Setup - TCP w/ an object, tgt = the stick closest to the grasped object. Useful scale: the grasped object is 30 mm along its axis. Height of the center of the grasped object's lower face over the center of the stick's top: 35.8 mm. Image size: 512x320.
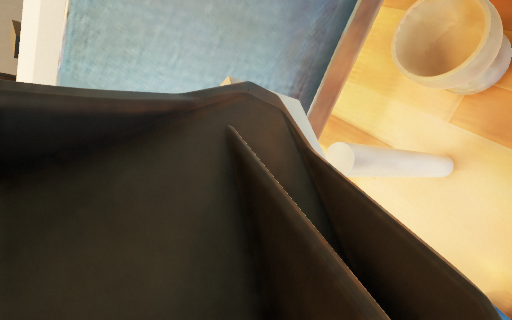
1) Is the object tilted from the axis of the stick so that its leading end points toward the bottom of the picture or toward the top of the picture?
down
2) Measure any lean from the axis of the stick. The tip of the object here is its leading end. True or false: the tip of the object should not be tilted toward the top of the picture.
False
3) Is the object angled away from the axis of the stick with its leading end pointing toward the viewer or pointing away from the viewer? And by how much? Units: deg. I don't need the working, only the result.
away, 1°
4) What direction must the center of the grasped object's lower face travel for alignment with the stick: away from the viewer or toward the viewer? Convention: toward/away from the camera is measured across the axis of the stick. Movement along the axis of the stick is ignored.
away
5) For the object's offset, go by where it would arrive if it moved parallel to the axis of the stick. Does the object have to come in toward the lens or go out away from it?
out
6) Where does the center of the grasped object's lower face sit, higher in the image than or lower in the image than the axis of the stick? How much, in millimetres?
lower, 0.3 mm
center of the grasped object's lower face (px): (284, 156)
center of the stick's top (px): (338, 159)
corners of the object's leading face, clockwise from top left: (248, 145), (299, 99), (332, 170), (270, 211)
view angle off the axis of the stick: 34°
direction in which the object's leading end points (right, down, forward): [0.73, 0.10, 0.67]
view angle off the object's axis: 43°
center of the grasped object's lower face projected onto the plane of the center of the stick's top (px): (344, 160)
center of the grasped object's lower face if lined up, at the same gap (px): (278, 155)
